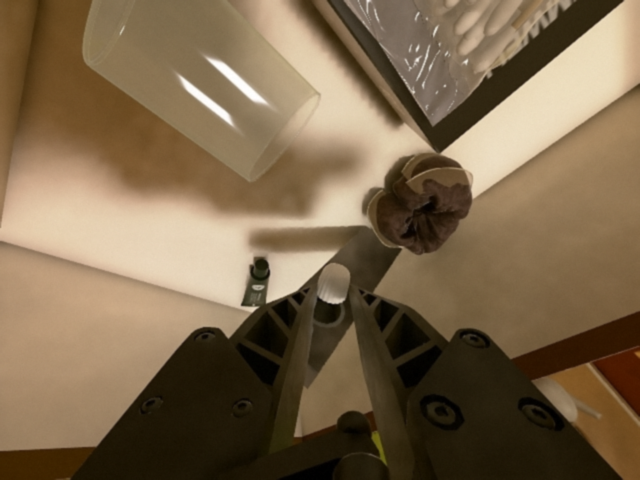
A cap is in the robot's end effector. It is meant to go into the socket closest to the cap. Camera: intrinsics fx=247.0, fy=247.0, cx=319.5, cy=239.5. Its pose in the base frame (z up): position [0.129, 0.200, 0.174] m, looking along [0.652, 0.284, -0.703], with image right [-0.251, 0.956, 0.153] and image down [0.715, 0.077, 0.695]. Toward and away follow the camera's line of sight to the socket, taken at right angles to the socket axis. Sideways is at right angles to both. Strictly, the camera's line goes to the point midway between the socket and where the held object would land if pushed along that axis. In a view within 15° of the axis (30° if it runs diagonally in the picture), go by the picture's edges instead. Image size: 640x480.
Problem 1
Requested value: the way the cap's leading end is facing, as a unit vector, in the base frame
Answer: [0.97, 0.00, 0.23]
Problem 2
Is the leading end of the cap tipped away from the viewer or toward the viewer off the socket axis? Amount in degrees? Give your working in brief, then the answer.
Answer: Leading end at (330, 292)
10 mm back along its center line: (335, 276)
If it were straight, that would be at (337, 279)
The difference has a component of 2.9 px away from the viewer
At about 1.57 px/mm, that's 2.9 / 1.57 = 1.8 mm
Its back end leans asin(1.8 / 10) = 10° that way, so its leading end points toward the viewer
So: Toward, 10 degrees
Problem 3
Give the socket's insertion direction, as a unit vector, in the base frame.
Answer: [1.00, -0.02, 0.00]
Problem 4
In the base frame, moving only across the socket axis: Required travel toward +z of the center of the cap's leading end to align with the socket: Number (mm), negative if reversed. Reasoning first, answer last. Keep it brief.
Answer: Move to the right ≈ 0.4 mm, along [0.01, 0.84, 0.55]
Move away from the viewer ≈ -0.3 mm, along [0.01, 0.55, -0.84]
z: 0.4 × 0.55 + -0.3 × -0.84 = 0.5 mm
So: +0.5
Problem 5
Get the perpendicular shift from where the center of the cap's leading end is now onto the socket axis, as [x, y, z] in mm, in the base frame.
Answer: [0.0, 0.2, 0.5]
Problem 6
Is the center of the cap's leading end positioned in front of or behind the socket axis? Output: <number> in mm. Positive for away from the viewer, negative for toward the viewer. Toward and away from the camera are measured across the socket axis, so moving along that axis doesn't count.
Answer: +0.3
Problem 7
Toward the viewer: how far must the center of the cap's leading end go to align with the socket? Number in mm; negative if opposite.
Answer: +0.3
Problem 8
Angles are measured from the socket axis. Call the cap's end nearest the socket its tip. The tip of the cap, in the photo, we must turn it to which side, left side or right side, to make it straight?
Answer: left
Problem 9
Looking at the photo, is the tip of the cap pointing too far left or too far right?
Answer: It's pointing too far right.
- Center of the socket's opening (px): (324, 307)
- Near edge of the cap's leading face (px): (325, 301)
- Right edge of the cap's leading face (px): (345, 298)
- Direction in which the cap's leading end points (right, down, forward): [-0.21, 0.86, 0.47]
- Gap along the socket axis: 12.6 mm
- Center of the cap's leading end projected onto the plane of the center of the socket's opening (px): (323, 306)
